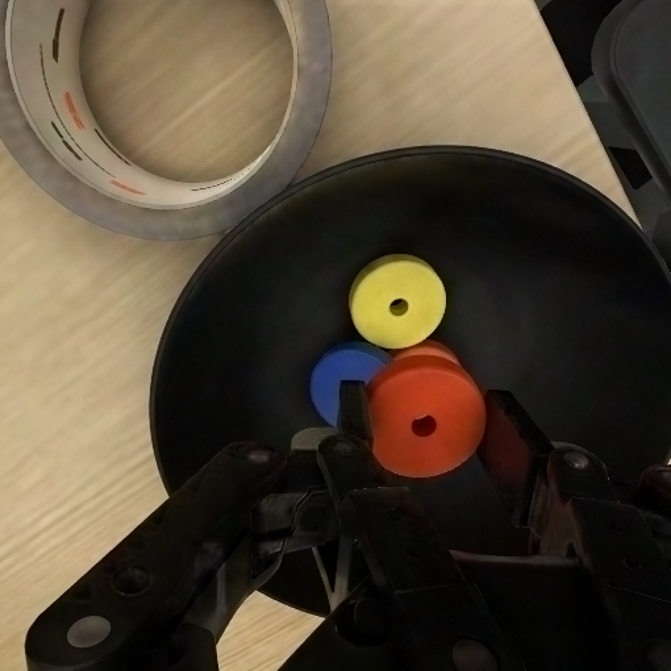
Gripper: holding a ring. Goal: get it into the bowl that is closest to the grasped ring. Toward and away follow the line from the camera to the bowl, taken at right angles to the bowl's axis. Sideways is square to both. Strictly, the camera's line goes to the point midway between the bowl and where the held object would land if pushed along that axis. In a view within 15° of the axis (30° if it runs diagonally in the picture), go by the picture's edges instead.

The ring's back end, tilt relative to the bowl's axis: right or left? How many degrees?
1° left
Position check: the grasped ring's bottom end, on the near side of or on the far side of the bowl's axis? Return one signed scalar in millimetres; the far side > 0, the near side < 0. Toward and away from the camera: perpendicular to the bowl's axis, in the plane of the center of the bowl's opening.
-10
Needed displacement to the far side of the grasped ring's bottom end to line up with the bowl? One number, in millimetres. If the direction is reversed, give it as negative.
+10
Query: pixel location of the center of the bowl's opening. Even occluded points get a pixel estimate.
(427, 430)
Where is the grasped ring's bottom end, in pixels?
(418, 408)
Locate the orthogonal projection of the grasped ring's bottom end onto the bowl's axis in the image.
(428, 433)
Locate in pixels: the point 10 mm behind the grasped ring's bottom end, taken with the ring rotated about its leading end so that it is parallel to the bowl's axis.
(425, 425)
